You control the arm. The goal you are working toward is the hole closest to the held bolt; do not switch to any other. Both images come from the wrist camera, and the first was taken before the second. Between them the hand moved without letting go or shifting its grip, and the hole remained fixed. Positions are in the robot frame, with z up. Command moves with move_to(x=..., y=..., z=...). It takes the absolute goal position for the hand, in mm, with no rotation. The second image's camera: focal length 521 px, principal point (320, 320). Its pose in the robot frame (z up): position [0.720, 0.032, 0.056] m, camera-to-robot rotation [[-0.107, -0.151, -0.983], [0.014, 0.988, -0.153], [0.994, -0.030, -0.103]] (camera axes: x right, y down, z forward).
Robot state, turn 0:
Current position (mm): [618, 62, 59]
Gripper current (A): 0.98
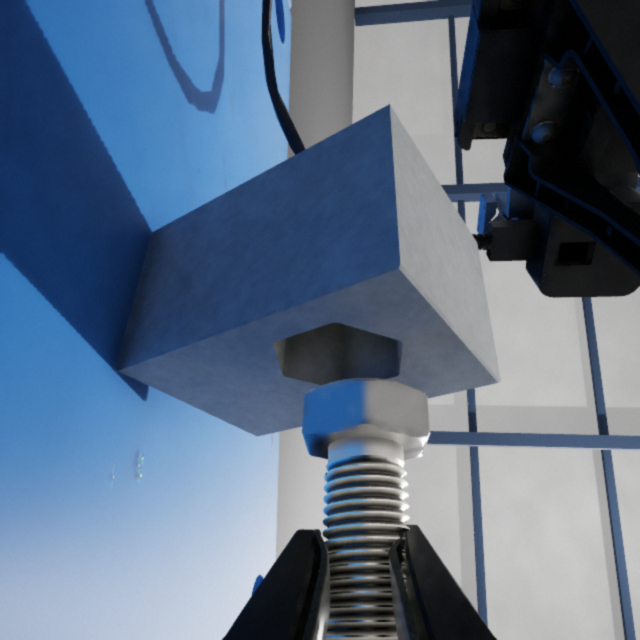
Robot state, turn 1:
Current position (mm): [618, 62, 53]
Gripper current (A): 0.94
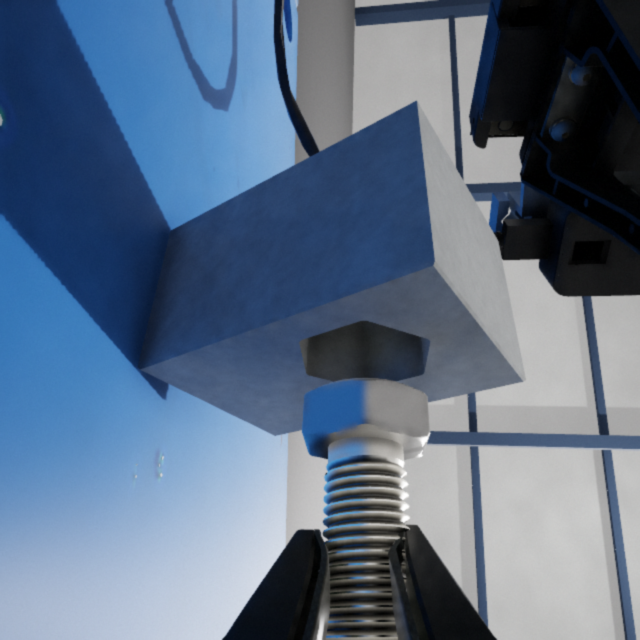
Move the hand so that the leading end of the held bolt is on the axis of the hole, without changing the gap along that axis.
move_to(x=616, y=63, z=53)
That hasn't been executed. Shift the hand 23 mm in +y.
move_to(x=618, y=85, z=53)
